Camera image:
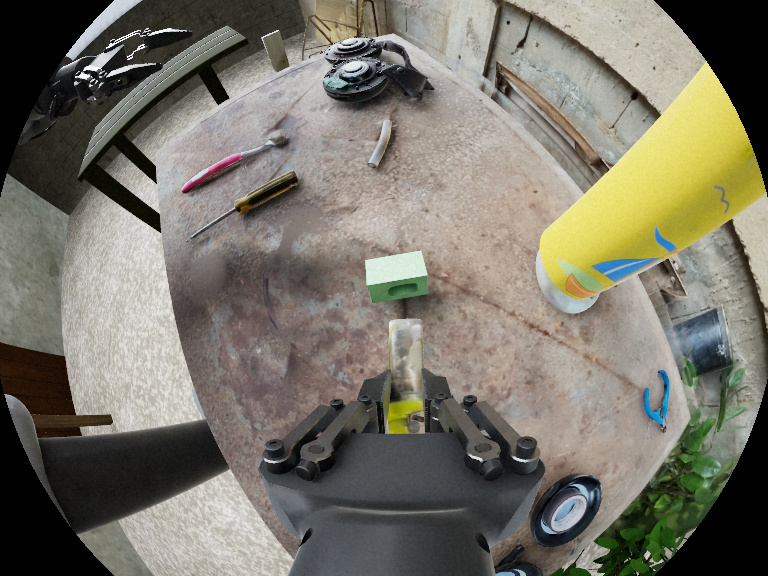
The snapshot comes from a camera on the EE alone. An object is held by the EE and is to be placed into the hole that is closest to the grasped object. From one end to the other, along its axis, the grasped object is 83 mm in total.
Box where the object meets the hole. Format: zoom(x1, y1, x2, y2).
zoom(300, 230, 500, 430)
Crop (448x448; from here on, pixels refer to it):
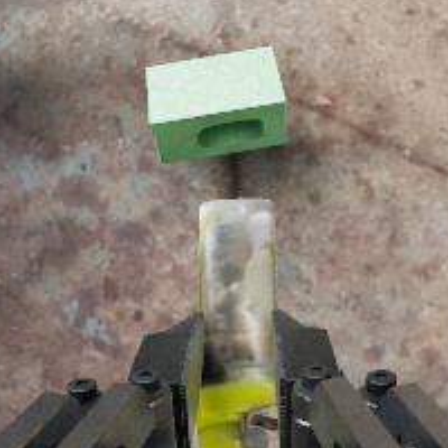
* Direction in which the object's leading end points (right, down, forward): [0.01, -0.81, 0.59]
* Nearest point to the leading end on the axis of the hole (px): (243, 204)
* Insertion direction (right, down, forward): [-0.08, -0.76, 0.65]
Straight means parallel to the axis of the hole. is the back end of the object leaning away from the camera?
yes
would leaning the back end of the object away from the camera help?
no
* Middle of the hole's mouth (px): (231, 134)
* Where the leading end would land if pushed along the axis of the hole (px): (224, 135)
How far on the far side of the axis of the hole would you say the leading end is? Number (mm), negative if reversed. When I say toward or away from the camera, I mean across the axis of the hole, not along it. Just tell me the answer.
0.2
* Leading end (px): (235, 205)
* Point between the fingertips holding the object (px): (238, 316)
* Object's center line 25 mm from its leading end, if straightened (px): (245, 272)
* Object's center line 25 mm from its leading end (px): (237, 275)
